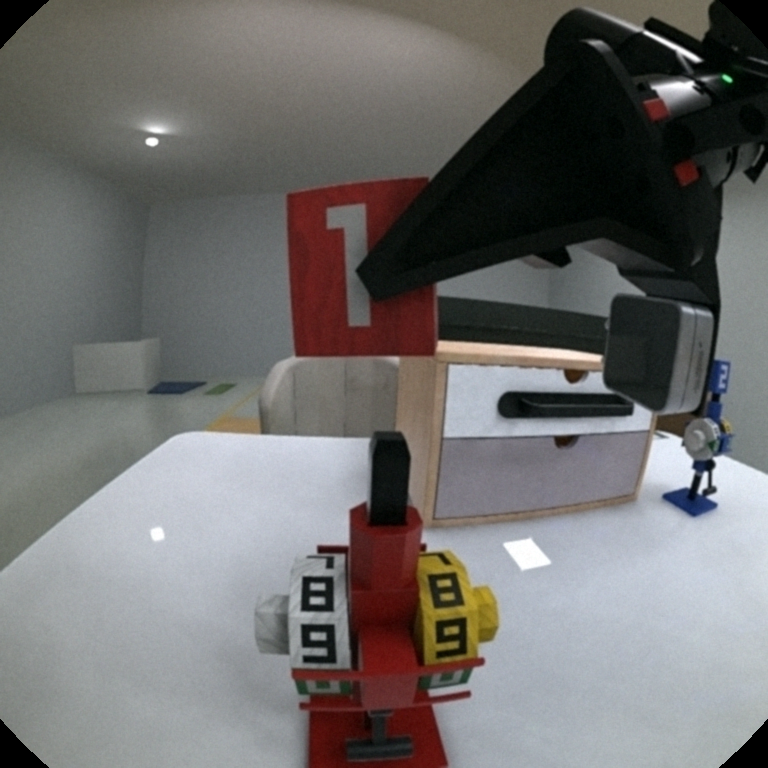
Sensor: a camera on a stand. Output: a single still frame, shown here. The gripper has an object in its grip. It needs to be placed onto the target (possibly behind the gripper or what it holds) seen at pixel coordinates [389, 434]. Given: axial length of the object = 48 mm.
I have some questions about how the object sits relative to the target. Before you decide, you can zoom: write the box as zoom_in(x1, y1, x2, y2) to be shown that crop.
zoom_in(250, 170, 560, 480)
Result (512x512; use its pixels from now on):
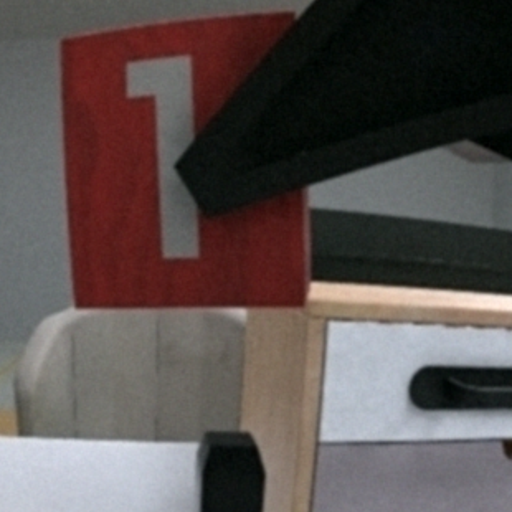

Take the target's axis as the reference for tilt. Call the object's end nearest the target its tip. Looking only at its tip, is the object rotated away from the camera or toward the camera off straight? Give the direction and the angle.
Away from the camera, 5.6°

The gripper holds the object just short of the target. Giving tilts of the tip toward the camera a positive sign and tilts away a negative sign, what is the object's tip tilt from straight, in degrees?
-5.6°

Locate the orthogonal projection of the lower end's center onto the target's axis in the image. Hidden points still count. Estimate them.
(237, 300)

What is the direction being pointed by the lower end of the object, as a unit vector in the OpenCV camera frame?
[0.04, 0.96, 0.26]

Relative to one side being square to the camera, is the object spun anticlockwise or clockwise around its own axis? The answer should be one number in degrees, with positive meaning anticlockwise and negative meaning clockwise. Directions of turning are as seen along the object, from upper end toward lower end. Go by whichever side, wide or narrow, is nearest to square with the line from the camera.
-13.9

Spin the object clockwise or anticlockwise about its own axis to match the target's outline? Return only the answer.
Anticlockwise

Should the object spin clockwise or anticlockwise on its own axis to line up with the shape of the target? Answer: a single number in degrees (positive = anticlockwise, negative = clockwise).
12.7

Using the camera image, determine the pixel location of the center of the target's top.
(230, 437)

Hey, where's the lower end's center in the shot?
(196, 298)

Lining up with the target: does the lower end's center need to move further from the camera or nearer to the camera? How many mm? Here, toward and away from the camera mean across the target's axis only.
0.4 mm nearer

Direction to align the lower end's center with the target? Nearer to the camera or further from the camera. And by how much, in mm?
0.4 mm nearer

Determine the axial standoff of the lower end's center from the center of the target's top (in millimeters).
25.7

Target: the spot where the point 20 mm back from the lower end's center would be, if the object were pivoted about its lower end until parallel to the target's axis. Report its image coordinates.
(201, 188)

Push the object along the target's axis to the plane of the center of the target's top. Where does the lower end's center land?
(191, 435)

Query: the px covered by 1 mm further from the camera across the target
1.6
